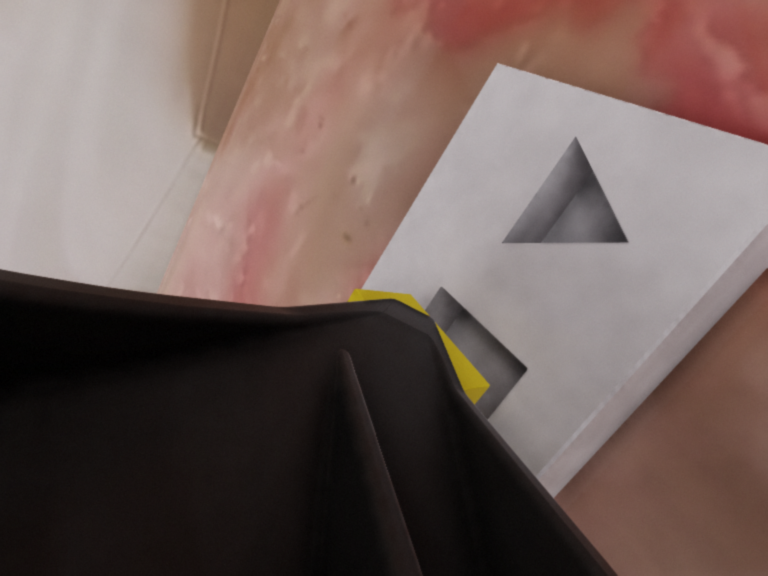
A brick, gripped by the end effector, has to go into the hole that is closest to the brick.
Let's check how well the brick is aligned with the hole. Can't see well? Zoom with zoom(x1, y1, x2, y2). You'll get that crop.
zoom(210, 176, 610, 576)
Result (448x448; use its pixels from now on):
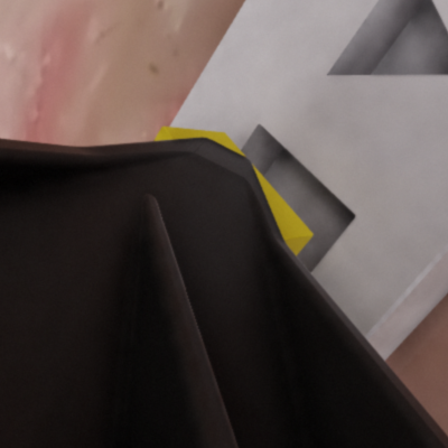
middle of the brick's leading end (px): [227, 230]
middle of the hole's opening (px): [261, 221]
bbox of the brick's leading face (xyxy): [162, 131, 314, 334]
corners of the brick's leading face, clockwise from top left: [224, 131], [314, 234], [231, 334], [162, 226]
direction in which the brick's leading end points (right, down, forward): [0.71, 0.08, 0.70]
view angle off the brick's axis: 41.9°
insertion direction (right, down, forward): [0.71, 0.20, 0.67]
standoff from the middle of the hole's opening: 6.5 mm
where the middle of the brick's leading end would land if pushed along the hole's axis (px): [246, 231]
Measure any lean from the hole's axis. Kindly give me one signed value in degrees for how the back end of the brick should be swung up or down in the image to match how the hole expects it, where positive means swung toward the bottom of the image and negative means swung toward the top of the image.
-7.0°
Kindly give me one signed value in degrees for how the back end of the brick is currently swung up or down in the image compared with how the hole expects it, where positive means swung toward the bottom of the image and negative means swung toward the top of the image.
+7.0°
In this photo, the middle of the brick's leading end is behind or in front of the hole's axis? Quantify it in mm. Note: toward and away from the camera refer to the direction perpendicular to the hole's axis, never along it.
4.2 mm behind
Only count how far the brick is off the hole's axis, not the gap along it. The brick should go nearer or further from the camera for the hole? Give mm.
Nearer, 4.2 mm.
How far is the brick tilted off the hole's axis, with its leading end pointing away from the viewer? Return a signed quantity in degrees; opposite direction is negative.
0.7
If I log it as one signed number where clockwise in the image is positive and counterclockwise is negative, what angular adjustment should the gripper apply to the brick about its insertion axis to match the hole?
-4.2°
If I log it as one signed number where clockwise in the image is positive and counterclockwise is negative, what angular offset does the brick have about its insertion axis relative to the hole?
4.2°
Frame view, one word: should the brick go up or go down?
up
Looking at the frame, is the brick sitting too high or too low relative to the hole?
Too low
